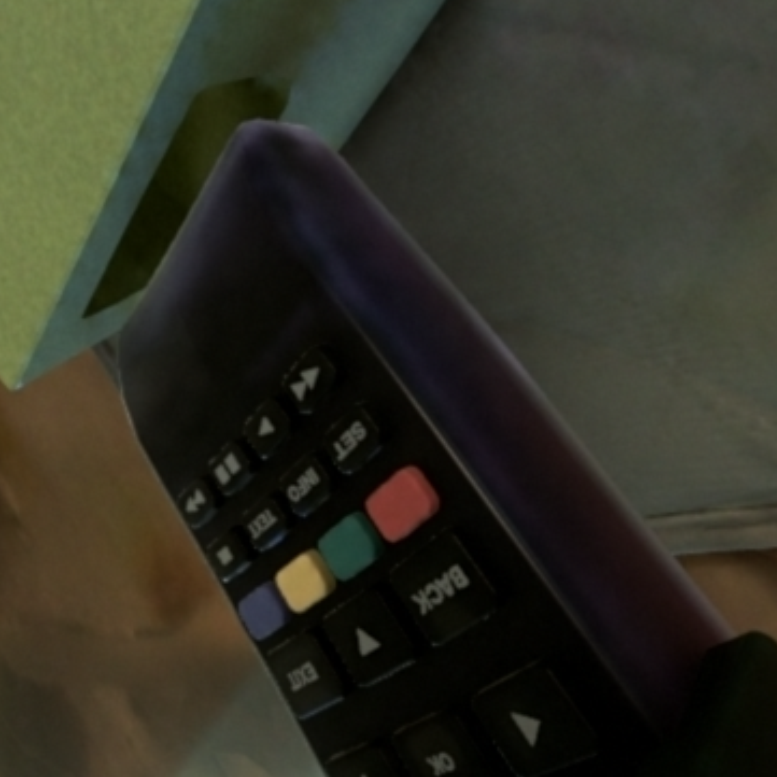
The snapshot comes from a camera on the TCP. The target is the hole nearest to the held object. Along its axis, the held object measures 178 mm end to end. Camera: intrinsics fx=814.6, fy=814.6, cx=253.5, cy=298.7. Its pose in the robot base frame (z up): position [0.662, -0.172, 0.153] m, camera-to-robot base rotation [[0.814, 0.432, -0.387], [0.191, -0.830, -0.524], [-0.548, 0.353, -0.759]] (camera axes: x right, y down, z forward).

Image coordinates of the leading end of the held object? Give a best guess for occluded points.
(206, 229)
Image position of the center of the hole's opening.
(192, 195)
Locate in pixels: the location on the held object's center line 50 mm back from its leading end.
(420, 548)
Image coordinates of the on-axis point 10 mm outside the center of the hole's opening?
(240, 242)
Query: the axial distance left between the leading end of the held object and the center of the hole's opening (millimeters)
6.4 mm
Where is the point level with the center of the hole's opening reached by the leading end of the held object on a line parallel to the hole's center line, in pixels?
(174, 198)
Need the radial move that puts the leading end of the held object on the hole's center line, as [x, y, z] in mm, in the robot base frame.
[-0.4, -1.2, -4.9]
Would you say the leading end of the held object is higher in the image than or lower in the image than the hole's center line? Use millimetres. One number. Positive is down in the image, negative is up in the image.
2.0
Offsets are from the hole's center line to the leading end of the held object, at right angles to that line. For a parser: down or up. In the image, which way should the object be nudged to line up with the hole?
up
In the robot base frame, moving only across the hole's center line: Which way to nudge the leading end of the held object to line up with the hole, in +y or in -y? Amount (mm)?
-y, 1.2 mm
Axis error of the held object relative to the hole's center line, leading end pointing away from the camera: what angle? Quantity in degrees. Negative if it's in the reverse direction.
12
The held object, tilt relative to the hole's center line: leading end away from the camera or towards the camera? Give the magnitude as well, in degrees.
Away, 12°
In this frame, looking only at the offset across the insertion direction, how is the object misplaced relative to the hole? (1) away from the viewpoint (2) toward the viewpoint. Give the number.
2
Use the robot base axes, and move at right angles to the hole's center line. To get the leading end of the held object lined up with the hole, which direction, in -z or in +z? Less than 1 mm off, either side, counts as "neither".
-z
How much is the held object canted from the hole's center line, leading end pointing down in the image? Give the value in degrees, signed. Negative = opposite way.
-10
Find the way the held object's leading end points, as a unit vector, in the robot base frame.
[-0.90, 0.34, -0.27]
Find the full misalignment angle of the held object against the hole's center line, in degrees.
16°
